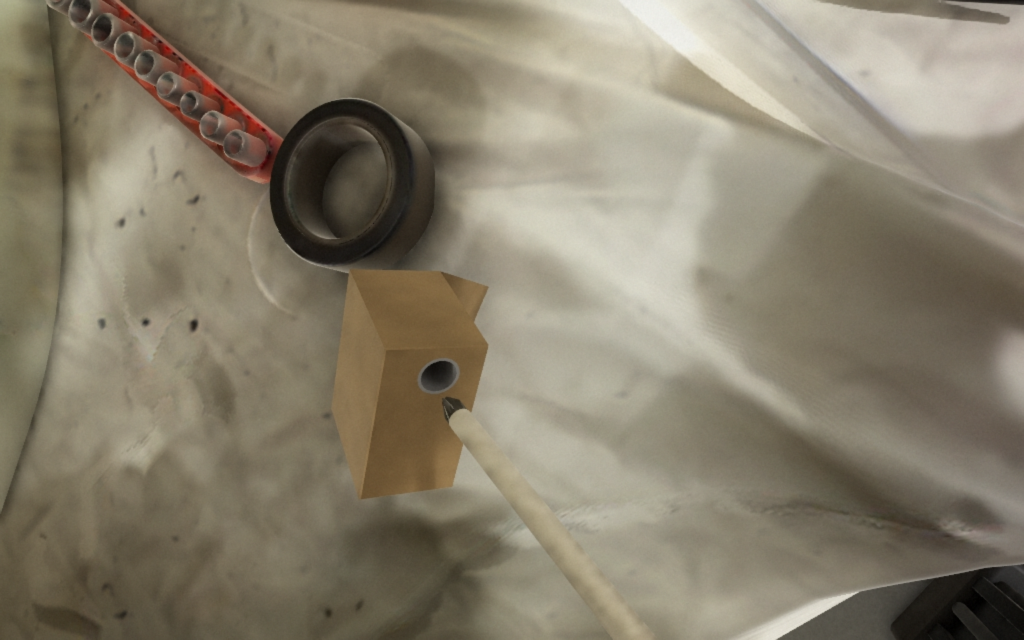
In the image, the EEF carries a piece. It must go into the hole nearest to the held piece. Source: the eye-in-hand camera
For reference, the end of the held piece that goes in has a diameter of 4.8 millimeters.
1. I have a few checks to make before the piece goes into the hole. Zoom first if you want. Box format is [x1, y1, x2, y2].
[290, 260, 570, 540]
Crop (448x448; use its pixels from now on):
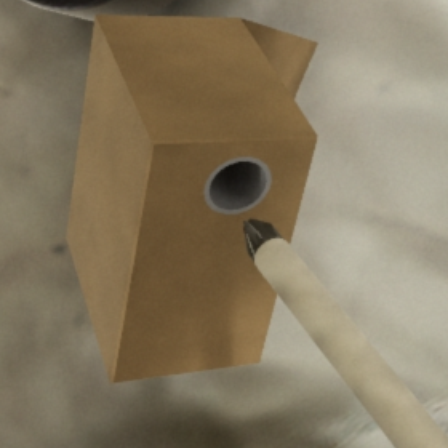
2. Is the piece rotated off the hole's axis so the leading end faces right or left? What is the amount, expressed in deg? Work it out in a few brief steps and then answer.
Leading end at (247, 223)
30 mm back along its center line: (368, 376)
If it were straight, that would be at (336, 398)
The difference has a component of 38.4 px right
At about 9.5 px/mm, that's 38.4 / 9.5 = 4.0 mm
Its tail end leans asin(4.0 / 30) = 8° that way, so its leading end points left
Answer: 8 degrees left
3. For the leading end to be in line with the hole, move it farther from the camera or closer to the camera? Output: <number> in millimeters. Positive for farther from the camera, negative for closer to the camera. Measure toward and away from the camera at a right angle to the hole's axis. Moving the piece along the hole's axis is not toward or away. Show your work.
Leading end at (247, 223), hole at (238, 186)
Gap along the axis ≈ 13.2 mm
Pushed straight in, it lands at (216, 163)
Its miss has a component of 29.9 px closer to the camera
Scale that way ≈ 5.45 px/mm
Offset = 29.9 / 5.45 = 5.5 mm
Answer: 5.5
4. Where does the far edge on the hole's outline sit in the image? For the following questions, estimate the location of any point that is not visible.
(248, 205)
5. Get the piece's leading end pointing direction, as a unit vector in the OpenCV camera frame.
[-0.51, -0.46, 0.73]
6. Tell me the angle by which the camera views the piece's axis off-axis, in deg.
44
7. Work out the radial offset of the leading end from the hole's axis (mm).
5.6
